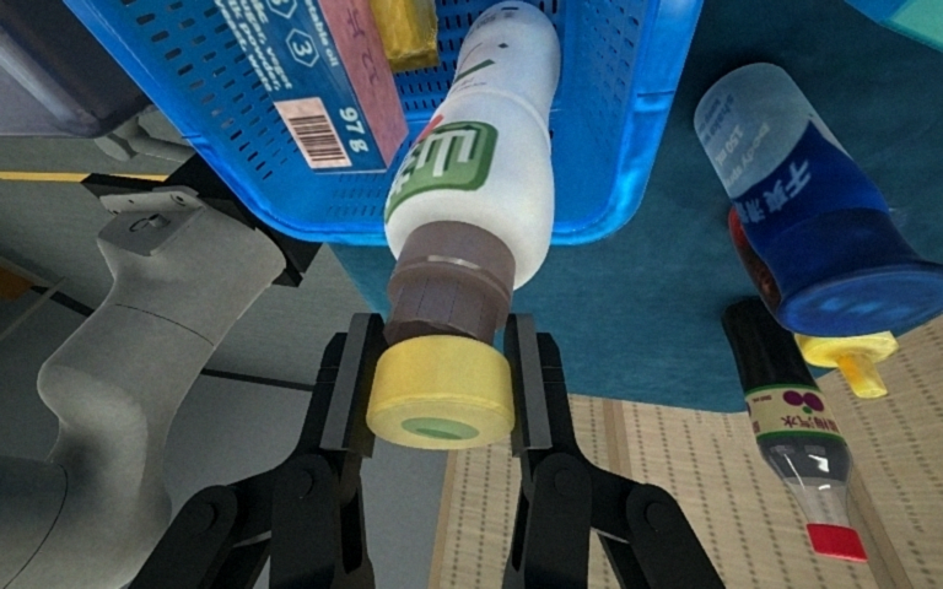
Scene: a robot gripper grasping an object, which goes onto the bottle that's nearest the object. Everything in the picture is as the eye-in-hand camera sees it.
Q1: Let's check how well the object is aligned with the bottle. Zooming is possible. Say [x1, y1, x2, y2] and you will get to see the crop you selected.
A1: [340, 270, 560, 490]
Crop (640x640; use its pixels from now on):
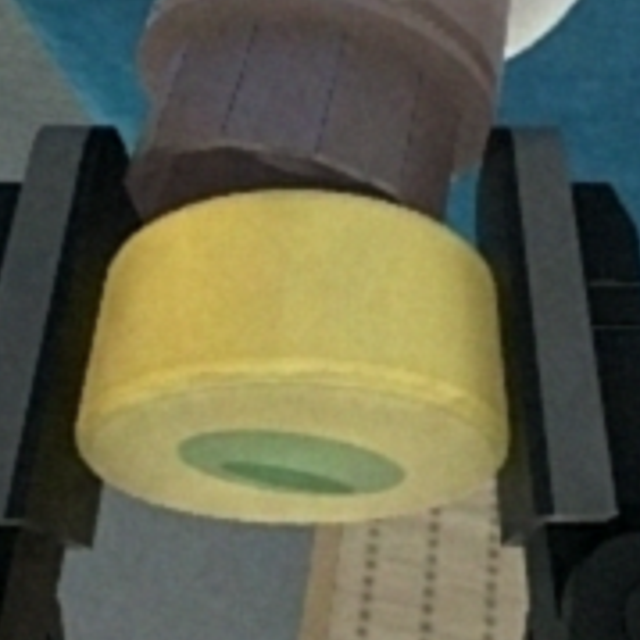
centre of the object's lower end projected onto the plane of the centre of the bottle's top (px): (314, 243)
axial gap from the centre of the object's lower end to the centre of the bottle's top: 5.4 mm
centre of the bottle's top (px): (282, 224)
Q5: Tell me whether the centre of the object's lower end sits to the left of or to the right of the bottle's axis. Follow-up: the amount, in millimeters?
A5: right, 3.8 mm
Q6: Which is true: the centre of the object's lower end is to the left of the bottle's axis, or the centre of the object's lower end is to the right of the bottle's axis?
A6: right
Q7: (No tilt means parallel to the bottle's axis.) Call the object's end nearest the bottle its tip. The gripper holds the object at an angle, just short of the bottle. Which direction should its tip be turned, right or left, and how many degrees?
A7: Right, 9.0 degrees
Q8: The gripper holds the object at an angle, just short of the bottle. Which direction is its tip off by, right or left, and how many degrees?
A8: Left, 9.0 degrees
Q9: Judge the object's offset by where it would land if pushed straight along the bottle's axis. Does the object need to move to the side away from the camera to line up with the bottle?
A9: No
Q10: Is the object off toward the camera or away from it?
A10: away
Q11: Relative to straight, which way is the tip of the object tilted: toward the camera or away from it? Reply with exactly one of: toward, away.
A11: away
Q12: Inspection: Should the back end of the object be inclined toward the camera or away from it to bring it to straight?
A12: The back end should be inclined 7.9° away from the camera.
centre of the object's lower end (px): (303, 290)
